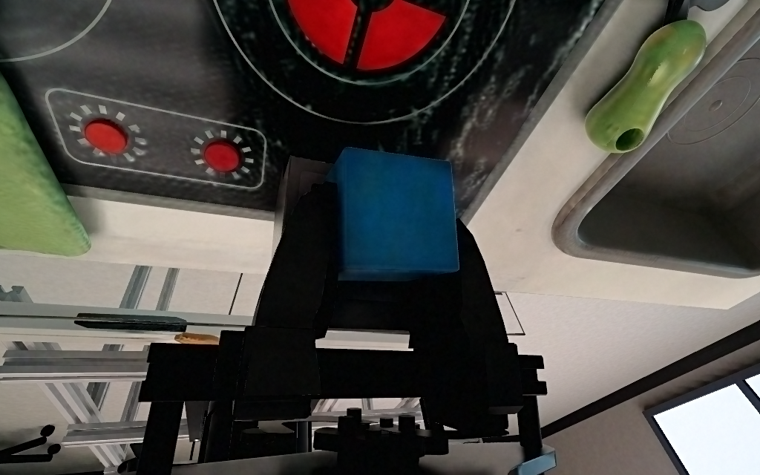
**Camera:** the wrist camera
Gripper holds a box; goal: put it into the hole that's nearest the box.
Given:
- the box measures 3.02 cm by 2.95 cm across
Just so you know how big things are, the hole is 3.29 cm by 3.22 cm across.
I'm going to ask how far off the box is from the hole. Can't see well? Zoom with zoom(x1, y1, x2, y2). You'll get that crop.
zoom(230, 100, 440, 310)
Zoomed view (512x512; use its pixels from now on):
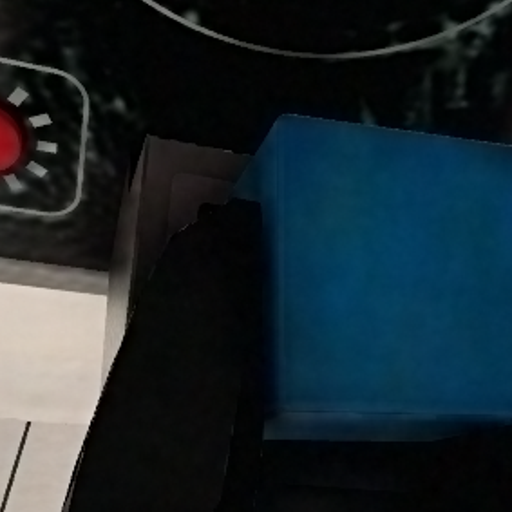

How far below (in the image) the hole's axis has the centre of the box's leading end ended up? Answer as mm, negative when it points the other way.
-0.5

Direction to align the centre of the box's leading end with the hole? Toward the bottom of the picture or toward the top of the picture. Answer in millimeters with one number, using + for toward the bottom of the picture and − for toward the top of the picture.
+0.5

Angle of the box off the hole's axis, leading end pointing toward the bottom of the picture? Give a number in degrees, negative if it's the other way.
0

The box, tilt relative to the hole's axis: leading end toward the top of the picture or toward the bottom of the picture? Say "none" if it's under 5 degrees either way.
none

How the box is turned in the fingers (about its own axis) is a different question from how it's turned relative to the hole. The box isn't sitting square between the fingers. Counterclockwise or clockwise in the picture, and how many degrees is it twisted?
Counterclockwise, 5°

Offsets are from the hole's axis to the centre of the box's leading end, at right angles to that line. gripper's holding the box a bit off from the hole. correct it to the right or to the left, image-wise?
to the left

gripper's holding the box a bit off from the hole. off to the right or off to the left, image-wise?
to the right

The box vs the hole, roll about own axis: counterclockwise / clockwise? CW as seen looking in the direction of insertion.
counterclockwise

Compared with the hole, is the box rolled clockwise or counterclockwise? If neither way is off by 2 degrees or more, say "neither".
counterclockwise

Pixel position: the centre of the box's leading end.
[327, 329]

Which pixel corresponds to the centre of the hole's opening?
[311, 335]

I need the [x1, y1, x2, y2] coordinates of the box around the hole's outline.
[175, 201, 426, 466]

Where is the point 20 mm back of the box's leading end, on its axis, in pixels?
[385, 292]

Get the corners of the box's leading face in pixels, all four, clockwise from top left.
[214, 211], [427, 232], [436, 442], [212, 441]

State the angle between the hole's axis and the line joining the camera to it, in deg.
21 degrees

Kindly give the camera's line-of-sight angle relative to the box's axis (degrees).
22 degrees

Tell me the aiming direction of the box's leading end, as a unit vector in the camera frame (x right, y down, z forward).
[-0.36, 0.20, 0.91]

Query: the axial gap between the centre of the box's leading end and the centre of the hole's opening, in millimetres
2.2 mm

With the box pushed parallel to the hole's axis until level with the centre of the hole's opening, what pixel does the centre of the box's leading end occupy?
[322, 333]
